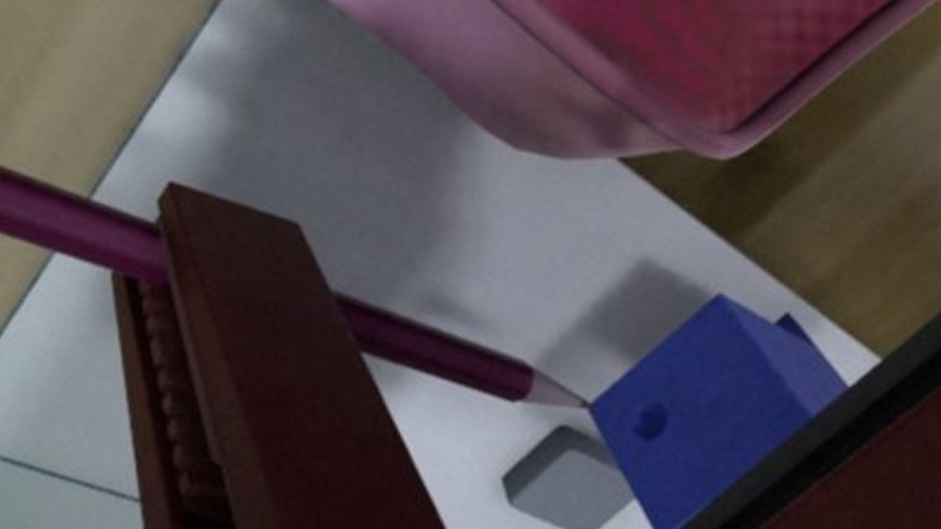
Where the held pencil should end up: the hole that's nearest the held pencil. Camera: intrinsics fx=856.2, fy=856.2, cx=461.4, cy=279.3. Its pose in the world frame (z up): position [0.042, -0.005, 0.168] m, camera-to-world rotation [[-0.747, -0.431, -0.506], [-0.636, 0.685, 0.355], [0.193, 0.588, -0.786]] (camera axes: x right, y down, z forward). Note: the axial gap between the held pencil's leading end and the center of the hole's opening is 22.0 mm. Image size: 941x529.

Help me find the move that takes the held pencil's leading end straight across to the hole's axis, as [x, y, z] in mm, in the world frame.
[0.2, -0.8, -0.9]
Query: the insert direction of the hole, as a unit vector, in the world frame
[-0.97, 0.00, -0.23]
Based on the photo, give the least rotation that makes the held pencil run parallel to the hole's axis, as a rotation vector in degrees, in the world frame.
[1, -6, -3]
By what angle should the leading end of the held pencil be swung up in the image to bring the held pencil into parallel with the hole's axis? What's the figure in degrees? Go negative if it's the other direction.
+1
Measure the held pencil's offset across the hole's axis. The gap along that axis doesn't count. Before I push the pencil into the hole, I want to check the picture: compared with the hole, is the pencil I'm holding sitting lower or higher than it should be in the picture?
lower
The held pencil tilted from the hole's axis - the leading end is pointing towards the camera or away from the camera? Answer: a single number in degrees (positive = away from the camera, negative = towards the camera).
-7
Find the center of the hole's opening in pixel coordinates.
(649, 419)
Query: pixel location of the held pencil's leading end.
(592, 407)
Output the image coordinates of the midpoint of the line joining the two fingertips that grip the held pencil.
(209, 253)
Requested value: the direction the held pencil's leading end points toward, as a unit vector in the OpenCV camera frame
[0.75, 0.32, 0.58]
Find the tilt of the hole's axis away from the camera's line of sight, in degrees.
33
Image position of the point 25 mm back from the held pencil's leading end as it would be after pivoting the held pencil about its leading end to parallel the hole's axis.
(514, 383)
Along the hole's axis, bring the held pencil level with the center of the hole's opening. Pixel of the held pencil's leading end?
(648, 424)
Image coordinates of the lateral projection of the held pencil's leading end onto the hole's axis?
(592, 401)
